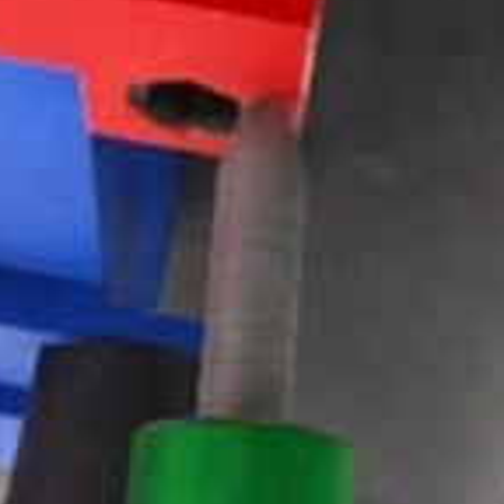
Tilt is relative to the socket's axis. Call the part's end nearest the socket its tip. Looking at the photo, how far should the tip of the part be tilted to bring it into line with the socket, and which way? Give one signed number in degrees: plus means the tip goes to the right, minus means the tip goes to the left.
6°
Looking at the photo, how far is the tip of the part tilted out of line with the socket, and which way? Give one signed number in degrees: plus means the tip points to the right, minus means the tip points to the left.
-6°
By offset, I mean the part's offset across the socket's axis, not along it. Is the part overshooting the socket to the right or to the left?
right
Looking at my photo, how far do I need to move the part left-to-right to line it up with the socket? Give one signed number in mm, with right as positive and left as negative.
-5.4 mm
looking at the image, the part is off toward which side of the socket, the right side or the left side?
the right side
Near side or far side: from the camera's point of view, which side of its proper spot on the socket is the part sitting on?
Near side
